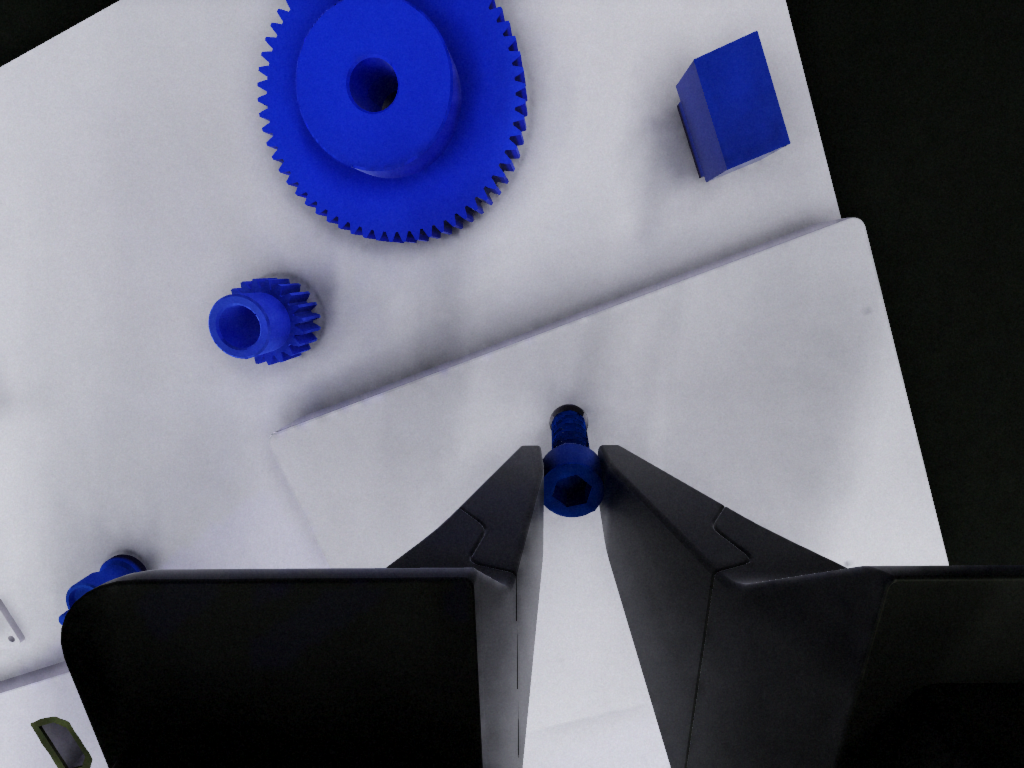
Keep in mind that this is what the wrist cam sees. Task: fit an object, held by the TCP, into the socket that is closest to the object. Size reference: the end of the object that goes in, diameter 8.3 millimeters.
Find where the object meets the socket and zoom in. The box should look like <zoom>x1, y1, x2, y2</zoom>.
<zoom>500, 370, 640, 510</zoom>
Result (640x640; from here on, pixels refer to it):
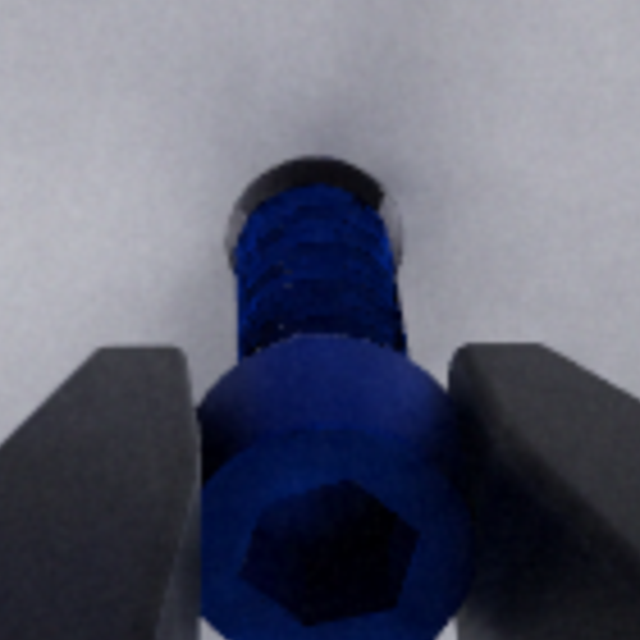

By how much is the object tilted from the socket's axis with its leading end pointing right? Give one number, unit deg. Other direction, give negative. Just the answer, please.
0

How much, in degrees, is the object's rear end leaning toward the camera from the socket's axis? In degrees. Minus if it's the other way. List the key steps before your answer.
If it were straight, the object would be seen about 17° from end-on
It's seen about 28° from end-on
Its rear end leans 28 - 17 = 11° away from the camera, so its leading end points toward the camera
=> -11
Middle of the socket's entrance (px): (314, 242)
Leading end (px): (312, 249)
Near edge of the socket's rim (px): (309, 159)
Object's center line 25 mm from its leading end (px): (330, 516)
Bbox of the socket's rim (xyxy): [229, 159, 399, 323]
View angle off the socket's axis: 17°
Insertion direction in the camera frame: [0.09, -0.22, 0.97]
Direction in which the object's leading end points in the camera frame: [0.07, -0.39, 0.92]
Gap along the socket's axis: 1.4 mm
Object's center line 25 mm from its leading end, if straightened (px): (323, 422)
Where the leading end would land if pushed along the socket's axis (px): (312, 241)
